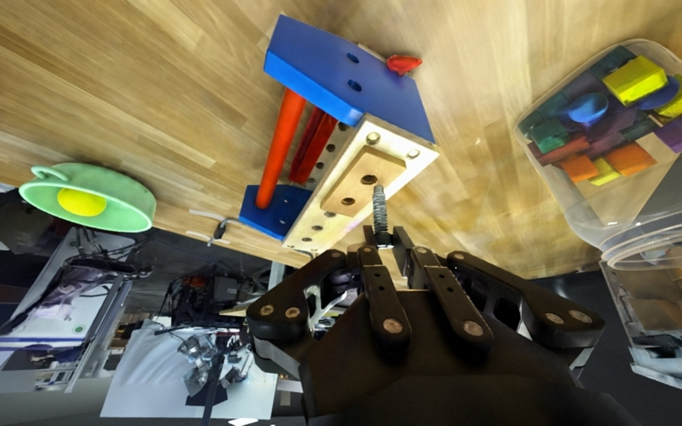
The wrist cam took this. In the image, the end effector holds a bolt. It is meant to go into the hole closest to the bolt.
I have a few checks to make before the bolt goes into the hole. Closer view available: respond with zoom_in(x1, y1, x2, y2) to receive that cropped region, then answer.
zoom_in(320, 140, 420, 240)
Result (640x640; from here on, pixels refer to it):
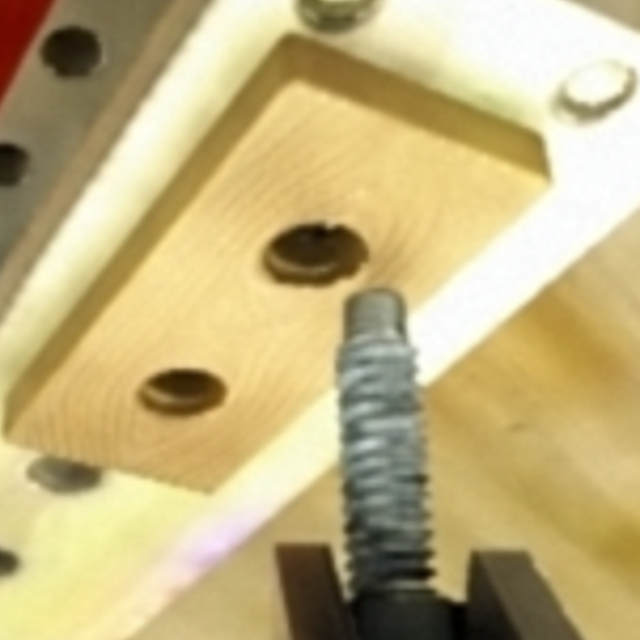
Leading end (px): [373, 299]
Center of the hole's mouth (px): [314, 257]
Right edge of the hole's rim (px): [366, 250]
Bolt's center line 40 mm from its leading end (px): [392, 595]
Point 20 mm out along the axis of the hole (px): [326, 382]
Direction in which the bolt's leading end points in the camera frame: [-0.01, -0.96, 0.29]
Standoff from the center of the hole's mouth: 4.7 mm
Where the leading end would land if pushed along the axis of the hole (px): [370, 270]
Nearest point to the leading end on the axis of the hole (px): [317, 285]
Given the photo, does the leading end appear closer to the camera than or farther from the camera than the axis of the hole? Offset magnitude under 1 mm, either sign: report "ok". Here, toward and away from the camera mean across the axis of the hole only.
Farther
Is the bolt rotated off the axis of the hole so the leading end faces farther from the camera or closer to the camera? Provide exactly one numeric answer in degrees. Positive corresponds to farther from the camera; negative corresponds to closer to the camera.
-14
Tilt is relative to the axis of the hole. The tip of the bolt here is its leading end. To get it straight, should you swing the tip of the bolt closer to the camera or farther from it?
farther
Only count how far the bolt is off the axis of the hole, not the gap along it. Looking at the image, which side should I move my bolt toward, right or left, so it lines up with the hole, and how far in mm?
Left, 7.1 mm
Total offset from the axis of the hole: 8.3 mm
